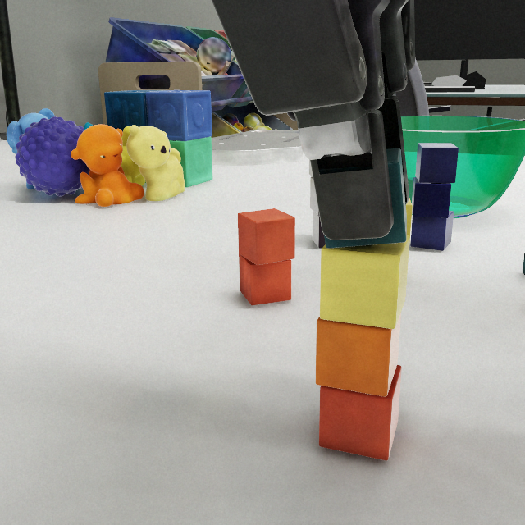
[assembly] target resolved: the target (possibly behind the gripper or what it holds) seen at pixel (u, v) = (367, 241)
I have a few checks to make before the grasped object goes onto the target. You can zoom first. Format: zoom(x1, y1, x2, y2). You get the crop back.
zoom(300, 120, 450, 270)
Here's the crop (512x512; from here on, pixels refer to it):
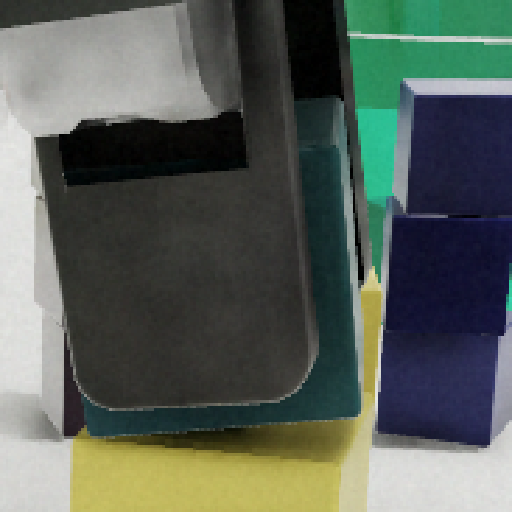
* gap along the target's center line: 2.7 mm
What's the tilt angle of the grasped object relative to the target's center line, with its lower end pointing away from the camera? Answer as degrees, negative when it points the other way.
3
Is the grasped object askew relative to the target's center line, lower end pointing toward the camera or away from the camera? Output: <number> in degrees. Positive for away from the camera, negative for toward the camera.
3
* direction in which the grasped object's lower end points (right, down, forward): [0.16, 0.93, 0.34]
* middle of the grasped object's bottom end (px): (230, 387)
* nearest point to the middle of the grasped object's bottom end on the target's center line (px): (229, 387)
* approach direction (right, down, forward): [0.01, 0.95, 0.32]
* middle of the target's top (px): (227, 413)
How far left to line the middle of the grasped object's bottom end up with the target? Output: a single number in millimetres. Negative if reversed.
0.2
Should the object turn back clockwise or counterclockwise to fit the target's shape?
clockwise
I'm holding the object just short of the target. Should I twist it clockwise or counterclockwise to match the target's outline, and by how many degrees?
Clockwise, 7 degrees.
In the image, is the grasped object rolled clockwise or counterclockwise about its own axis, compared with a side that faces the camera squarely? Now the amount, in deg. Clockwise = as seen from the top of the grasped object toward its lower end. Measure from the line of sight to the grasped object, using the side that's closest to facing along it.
clockwise, 6°
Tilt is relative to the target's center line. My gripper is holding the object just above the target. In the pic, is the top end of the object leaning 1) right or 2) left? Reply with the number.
2
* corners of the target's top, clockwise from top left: (130, 370), (377, 390), (341, 465), (67, 438)
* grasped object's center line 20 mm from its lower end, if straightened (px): (240, 185)
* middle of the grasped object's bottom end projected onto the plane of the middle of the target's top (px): (229, 413)
